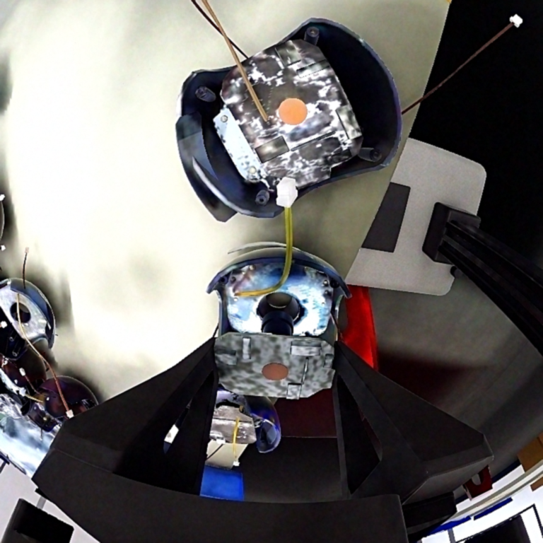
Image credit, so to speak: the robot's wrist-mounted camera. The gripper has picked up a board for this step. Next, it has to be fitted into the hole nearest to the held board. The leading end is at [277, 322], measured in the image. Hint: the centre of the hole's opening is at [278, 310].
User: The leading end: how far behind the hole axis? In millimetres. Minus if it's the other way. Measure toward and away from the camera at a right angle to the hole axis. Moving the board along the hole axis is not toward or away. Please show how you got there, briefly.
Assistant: Leading end at [277, 322], hole at [278, 310]
Gap along the axis ≈ 16.2 mm
Pushed straight in, it lands at [278, 305]
Its miss has a component of 5.1 px toward the viewer
Scale that way ≈ 1.45 px/mm
Offset = 5.1 / 1.45 = 3.5 mm
Answer: -3.5
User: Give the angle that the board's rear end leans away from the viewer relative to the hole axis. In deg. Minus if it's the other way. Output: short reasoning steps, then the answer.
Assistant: If it were straight, the board would be seen about 38° from end-on
It's seen about 39° from end-on
Its rear end leans 39 - 38 = 1° away from the viewer, so its leading end points toward the viewer
Answer: 1
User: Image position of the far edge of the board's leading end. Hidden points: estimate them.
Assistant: [277, 334]
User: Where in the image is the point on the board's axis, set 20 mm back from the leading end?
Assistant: [276, 349]
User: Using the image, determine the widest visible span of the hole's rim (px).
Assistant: 42
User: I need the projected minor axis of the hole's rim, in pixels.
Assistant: 34
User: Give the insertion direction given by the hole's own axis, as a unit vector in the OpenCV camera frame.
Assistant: [0.05, -0.45, 0.89]
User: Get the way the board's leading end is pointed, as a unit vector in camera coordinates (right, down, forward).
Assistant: [0.05, -0.46, 0.88]
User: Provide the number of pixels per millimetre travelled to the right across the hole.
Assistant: 1.8
